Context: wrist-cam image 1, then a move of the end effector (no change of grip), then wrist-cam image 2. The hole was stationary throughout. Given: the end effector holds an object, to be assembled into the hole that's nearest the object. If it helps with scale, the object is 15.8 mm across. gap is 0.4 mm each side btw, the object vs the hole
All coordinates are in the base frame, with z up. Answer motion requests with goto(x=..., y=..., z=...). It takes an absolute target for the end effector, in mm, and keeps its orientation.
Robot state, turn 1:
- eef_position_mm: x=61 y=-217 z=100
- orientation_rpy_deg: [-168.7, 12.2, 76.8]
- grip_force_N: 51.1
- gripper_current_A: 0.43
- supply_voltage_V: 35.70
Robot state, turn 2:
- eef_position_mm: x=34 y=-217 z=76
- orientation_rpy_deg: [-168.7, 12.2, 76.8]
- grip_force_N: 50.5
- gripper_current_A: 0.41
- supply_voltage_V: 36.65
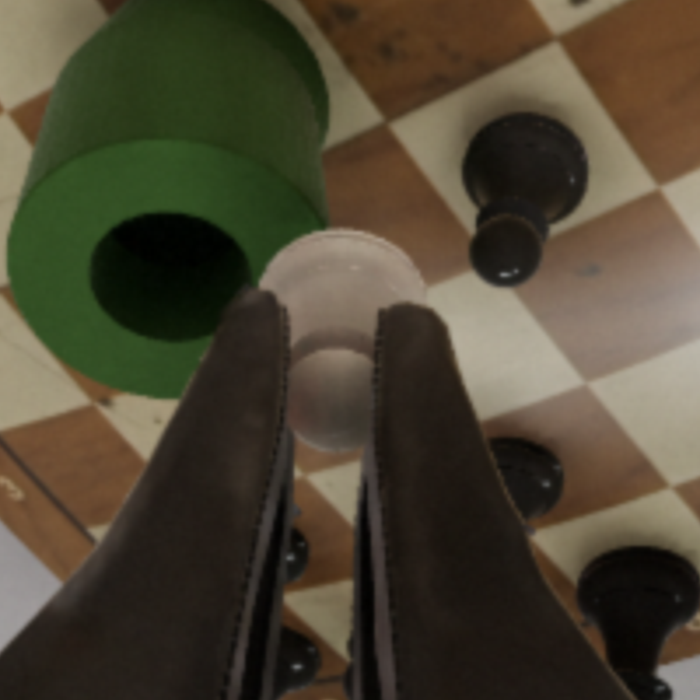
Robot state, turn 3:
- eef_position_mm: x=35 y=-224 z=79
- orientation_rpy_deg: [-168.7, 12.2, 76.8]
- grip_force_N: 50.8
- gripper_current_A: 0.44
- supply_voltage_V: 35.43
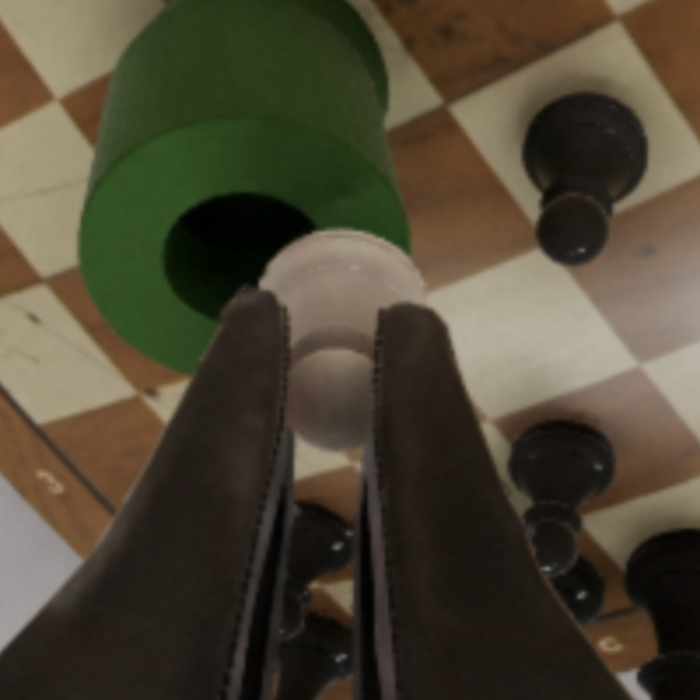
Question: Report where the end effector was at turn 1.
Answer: x=61 y=-217 z=100

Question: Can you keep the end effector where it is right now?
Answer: goto(x=35, y=-224, z=79)
